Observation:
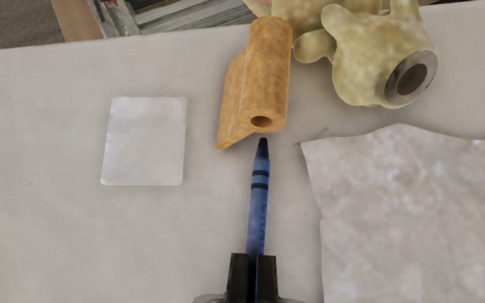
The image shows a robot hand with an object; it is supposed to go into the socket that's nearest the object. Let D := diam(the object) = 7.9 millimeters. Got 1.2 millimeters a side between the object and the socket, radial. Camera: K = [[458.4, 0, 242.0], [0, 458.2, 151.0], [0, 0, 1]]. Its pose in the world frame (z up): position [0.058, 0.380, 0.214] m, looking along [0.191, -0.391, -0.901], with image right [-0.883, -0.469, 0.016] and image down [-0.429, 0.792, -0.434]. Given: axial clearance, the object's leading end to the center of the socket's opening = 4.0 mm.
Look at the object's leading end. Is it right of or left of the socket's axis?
Right
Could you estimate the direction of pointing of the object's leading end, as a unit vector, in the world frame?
[0.39, -0.92, 0.05]
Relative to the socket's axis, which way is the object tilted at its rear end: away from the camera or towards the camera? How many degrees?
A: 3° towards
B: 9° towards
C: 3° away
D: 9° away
C
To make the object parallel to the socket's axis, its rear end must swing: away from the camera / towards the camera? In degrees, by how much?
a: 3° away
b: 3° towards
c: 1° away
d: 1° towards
b
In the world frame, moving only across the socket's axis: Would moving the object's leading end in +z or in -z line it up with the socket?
+z
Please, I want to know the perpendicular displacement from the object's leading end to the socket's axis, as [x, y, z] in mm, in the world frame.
[1.5, 0.6, 8.2]
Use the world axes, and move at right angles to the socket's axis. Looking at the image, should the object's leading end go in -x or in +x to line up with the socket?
+x
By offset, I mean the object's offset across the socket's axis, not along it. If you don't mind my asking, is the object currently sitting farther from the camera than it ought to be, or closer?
farther
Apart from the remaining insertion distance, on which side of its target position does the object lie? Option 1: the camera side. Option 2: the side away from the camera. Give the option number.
2
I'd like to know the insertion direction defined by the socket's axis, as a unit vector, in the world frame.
[0.37, -0.93, 0.00]
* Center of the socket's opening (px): (261, 121)
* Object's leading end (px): (263, 138)
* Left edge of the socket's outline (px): (250, 120)
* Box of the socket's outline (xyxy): [250, 115, 273, 127]
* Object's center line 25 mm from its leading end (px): (259, 189)
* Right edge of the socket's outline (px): (273, 122)
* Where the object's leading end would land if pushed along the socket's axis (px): (264, 130)
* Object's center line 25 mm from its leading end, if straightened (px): (258, 188)
